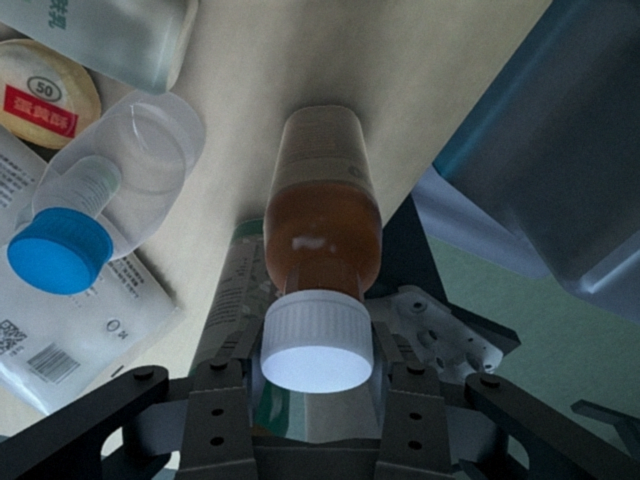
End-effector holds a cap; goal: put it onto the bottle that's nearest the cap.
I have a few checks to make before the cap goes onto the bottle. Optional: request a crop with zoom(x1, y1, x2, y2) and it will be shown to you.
zoom(230, 220, 400, 390)
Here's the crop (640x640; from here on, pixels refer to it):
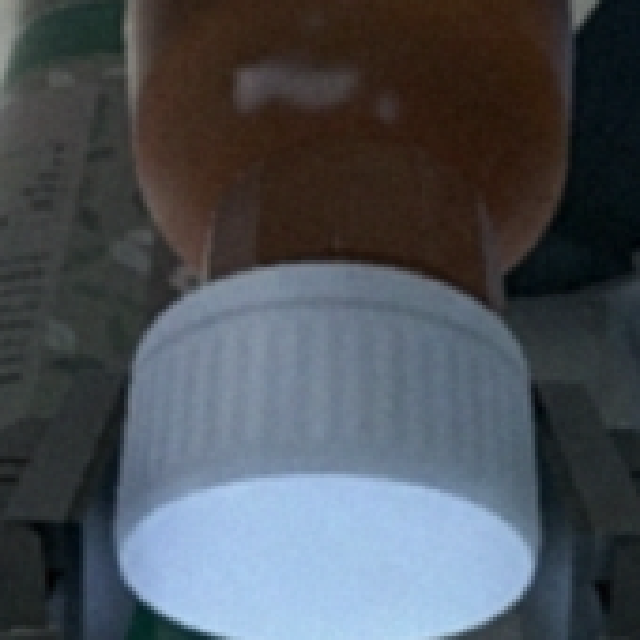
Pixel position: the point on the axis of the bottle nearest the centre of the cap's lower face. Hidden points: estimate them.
[350, 405]
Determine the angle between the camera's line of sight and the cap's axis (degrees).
59 degrees
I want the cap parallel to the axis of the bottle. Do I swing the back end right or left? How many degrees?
0 degrees
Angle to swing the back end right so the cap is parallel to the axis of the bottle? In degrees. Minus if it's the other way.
0
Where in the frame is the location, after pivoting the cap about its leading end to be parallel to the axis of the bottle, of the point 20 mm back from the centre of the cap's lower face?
[328, 542]
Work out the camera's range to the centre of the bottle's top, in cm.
15.7 cm
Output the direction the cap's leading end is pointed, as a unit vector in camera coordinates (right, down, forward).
[0.01, -0.74, 0.67]
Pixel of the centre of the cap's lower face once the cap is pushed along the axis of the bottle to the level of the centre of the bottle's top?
[331, 326]
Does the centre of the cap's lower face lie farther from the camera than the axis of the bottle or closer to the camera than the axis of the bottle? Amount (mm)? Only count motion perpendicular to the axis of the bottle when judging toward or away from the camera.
Closer, 5.5 mm
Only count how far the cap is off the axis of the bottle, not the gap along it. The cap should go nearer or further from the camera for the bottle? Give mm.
Further, 5.5 mm.
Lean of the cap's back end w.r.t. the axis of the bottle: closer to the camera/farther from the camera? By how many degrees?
Farther, 10 degrees
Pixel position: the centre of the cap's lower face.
[330, 368]
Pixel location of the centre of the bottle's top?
[350, 362]
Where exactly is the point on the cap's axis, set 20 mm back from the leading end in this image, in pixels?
[326, 563]
